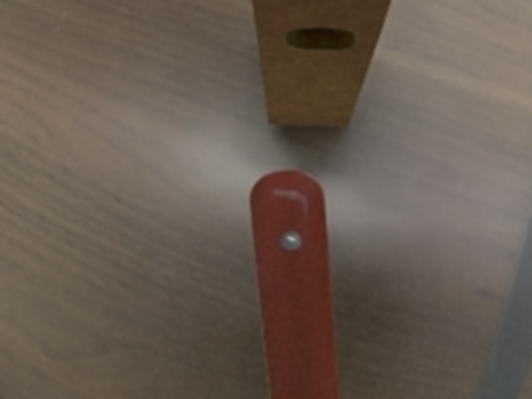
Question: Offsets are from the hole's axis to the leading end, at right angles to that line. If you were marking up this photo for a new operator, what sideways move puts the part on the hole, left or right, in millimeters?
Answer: Right, 8.1 mm

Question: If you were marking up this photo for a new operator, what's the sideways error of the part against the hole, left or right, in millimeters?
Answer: Left, 8.1 mm

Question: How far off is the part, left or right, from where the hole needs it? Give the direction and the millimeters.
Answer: 8.1 mm left

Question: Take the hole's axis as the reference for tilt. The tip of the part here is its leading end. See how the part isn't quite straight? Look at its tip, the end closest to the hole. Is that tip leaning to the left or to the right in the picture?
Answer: Left
